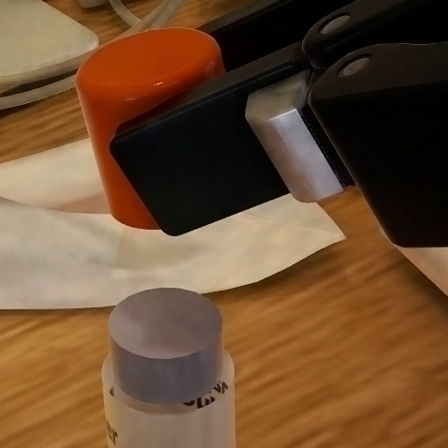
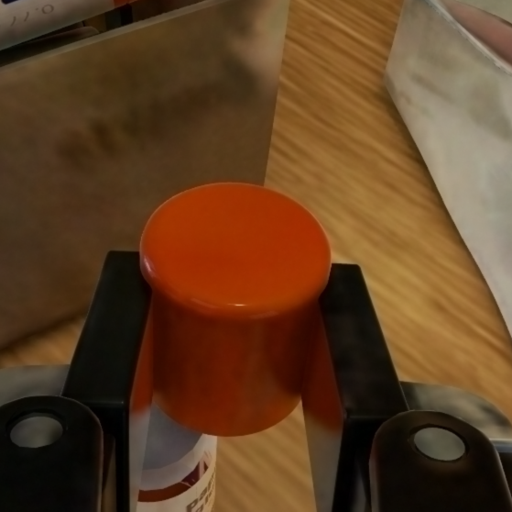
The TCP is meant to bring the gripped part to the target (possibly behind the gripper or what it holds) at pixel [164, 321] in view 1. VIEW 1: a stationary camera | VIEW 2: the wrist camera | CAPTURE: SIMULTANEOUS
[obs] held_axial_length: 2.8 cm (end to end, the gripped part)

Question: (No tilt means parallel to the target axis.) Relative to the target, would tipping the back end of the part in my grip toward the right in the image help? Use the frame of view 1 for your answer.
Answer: Yes
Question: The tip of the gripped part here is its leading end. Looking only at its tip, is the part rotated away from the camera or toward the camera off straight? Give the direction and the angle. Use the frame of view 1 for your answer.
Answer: Toward the camera, 4°
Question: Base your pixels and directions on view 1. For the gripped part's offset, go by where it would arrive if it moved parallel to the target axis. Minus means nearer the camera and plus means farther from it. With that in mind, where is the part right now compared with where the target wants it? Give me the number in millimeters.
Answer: +12.9 mm
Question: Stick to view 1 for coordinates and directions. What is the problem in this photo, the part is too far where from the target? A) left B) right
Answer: B
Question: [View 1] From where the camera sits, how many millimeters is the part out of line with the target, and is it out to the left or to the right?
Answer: 3.6 mm, to the right
